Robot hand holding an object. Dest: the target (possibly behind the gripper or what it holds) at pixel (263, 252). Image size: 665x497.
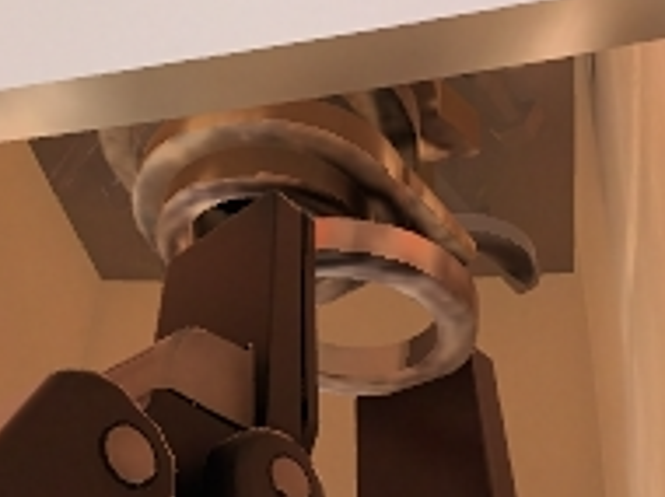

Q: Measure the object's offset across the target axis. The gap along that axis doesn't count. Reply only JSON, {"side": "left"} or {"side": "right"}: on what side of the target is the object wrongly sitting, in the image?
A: {"side": "right"}
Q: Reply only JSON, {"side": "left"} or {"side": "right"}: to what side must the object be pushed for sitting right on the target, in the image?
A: {"side": "left"}
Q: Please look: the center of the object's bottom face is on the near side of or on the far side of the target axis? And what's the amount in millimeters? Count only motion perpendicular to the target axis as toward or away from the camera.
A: near side, 13.0 mm
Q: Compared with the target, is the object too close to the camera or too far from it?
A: Too close
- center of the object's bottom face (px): [350, 299]
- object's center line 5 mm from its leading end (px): [346, 328]
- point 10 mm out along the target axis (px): [253, 301]
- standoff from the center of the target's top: 16.1 mm
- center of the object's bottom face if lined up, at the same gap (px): [247, 333]
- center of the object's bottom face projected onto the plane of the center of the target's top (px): [359, 215]
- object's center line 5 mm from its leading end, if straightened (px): [346, 328]
